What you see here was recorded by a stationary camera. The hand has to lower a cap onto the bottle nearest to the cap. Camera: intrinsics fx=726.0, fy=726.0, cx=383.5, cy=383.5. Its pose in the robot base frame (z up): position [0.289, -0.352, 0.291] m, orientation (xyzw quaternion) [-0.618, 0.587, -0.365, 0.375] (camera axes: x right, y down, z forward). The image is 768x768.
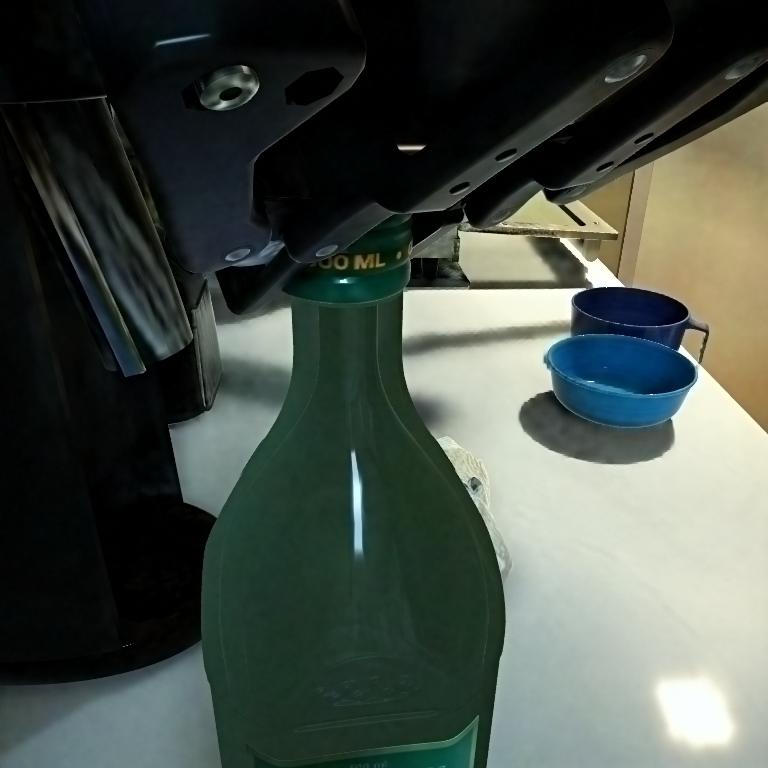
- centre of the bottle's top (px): [347, 288]
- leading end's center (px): [338, 279]
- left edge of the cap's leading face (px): [267, 276]
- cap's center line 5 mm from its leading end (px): [339, 257]
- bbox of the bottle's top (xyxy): [290, 270, 403, 308]
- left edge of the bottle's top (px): [289, 288]
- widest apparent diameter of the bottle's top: 113 px
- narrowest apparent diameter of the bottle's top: 38 px
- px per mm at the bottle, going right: 4.5
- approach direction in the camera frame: [-0.01, 0.89, 0.45]
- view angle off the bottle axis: 70.6°
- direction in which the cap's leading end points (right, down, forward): [-0.05, 0.88, 0.48]
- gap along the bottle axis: 2.8 mm
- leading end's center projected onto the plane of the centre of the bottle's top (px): [338, 291]
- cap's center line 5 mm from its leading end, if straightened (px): [338, 257]
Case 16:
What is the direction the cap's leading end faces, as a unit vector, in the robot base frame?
[0.03, 0.04, -1.00]
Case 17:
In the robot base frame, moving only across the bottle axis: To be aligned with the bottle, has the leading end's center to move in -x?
no
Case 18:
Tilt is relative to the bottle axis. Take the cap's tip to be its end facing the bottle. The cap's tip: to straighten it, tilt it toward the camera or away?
Toward, by 1.8°.
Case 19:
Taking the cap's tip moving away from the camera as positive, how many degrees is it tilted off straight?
1.8°
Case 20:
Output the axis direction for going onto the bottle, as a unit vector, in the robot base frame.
[0.00, 0.00, -1.00]
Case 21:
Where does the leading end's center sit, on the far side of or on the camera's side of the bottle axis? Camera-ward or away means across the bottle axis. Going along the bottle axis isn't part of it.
camera's side
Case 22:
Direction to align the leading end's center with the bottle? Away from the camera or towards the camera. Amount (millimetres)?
away, 2.0 mm
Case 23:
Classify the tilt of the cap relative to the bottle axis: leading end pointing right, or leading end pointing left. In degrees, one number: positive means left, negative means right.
+2.3
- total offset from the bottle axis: 2.7 mm
